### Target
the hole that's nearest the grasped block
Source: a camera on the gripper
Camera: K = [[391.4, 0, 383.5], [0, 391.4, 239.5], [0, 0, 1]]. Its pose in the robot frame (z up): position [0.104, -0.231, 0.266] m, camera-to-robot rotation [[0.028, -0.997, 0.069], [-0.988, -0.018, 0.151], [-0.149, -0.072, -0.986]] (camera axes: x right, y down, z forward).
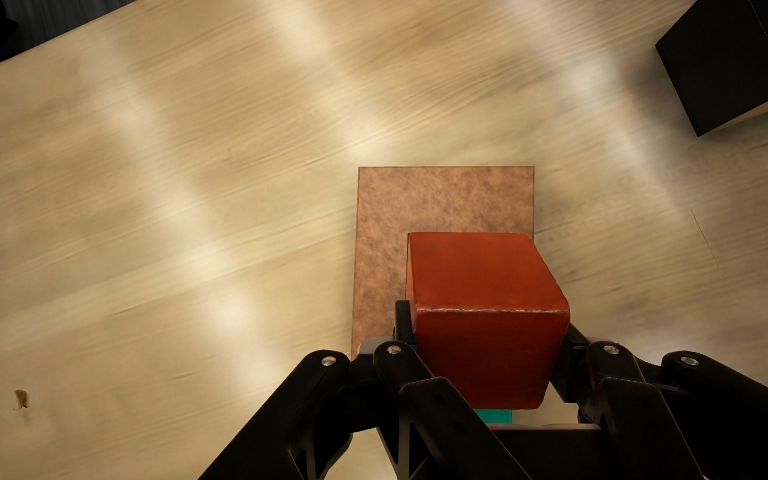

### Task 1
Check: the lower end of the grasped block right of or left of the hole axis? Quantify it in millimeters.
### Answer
4 mm right

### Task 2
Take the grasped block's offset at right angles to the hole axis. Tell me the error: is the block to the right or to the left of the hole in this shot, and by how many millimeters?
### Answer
To the right, 4 millimeters

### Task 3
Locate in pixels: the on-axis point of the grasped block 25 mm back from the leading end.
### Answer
(471, 316)

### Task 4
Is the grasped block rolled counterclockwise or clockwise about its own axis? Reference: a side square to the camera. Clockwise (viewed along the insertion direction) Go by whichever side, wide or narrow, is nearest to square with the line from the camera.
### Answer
Clockwise

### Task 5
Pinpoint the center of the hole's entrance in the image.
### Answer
(451, 279)

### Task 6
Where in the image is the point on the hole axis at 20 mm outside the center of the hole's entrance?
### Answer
(452, 280)

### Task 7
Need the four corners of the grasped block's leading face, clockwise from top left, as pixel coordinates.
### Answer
(408, 230), (527, 231), (507, 319), (404, 318)

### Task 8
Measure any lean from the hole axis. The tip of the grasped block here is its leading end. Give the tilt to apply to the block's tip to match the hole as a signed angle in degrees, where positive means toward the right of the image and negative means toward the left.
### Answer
+6°

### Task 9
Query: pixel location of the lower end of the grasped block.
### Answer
(461, 278)

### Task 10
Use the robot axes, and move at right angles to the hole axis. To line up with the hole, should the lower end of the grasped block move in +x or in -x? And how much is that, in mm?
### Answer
1 mm -x

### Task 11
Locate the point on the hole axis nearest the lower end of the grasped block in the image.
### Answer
(453, 281)

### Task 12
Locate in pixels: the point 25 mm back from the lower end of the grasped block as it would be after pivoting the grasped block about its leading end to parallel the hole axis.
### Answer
(464, 280)

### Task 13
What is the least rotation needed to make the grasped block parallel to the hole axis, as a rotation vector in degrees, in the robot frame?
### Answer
[-8, 35, 0]

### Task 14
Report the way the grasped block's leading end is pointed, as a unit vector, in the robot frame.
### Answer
[0.58, 0.13, -0.81]

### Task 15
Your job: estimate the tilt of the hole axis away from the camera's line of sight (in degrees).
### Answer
2

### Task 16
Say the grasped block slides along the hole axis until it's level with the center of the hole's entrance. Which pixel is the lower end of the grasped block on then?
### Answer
(458, 276)

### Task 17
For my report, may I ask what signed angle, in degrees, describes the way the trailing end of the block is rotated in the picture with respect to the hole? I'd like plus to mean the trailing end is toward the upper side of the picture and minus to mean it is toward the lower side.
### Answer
-36°

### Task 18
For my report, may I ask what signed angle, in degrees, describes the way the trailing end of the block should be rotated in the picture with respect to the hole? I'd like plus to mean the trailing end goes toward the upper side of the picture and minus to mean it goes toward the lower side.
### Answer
+36°
